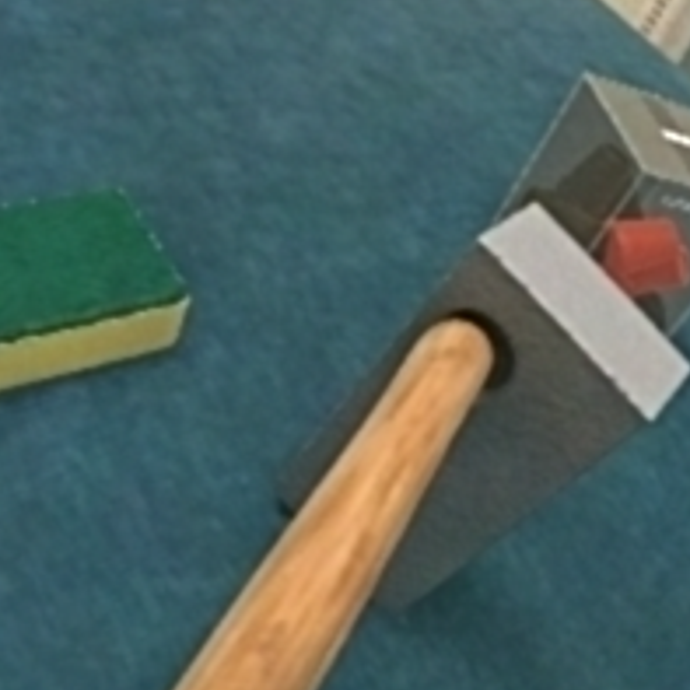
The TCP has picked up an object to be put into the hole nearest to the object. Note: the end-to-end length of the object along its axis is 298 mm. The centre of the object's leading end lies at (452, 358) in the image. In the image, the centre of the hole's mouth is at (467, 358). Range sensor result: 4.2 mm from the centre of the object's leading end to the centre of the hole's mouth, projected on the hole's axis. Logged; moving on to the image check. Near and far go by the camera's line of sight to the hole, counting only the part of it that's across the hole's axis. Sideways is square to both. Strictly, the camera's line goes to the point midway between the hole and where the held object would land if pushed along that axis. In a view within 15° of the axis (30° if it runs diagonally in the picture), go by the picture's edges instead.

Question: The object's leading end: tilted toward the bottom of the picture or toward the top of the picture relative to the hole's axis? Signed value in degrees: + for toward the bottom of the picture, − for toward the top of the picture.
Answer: -10

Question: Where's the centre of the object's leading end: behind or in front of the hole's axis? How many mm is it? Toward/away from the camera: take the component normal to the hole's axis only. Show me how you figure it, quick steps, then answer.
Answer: Leading end at (452, 358), hole at (467, 358)
Gap along the axis ≈ 4.2 mm
Pushed straight in, it lands at (459, 352)
Its miss has a component of 2.4 px away from the viewer
Scale that way ≈ 2.69 px/mm
Offset = 2.4 / 2.69 = 0.9 mm
Answer: 0.9 mm behind

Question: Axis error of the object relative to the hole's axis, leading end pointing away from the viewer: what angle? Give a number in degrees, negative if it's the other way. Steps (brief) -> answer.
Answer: Leading end at (452, 358)
50 mm back along its center line: (399, 444)
If it were straight, that would be at (346, 440)
The difference has a component of 32.2 px toward the viewer
At about 2.8 px/mm, that's 32.2 / 2.8 = 11.5 mm
Its back end leans asin(11.5 / 50) = 13° that way, so its leading end points away from the viewer
Answer: 13

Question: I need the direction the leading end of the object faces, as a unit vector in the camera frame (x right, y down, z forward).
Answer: [0.37, -0.48, 0.80]

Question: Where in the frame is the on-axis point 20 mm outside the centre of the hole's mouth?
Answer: (429, 387)

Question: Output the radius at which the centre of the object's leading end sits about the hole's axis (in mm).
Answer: 2.7
